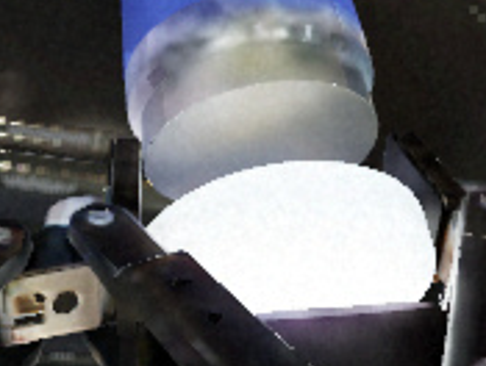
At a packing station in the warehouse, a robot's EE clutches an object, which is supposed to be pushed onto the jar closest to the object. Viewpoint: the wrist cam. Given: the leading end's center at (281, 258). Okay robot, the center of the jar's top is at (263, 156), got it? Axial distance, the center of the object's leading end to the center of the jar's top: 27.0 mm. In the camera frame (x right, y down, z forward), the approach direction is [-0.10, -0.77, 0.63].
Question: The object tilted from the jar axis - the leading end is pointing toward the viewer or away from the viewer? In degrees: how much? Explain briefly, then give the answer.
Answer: Leading end at (281, 258)
10 mm back along its center line: (287, 296)
If it were straight, that would be at (289, 300)
The difference has a component of 2.8 px toward the viewer
At about 1.41 px/mm, that's 2.8 / 1.41 = 2.0 mm
Its tail end leans asin(2.0 / 10) = 12° that way, so its leading end points away from the viewer
So: Away, 12°
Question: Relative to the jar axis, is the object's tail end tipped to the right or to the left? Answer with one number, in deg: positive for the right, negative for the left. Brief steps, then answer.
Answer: Leading end at (281, 258)
10 mm back along its center line: (287, 296)
If it were straight, that would be at (289, 300)
The difference has a component of 0.4 px to the left
At about 4.65 px/mm, that's 0.4 / 4.65 = 0.1 mm
Its tail end leans asin(0.1 / 10) = 1° that way, so its leading end points to the right
So: -1
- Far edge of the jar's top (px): (273, 208)
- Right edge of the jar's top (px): (380, 131)
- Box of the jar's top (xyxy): [144, 81, 378, 212]
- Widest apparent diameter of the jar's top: 240 px
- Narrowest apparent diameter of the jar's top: 122 px
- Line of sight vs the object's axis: 57°
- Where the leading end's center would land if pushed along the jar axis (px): (261, 157)
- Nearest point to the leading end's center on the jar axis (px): (283, 258)
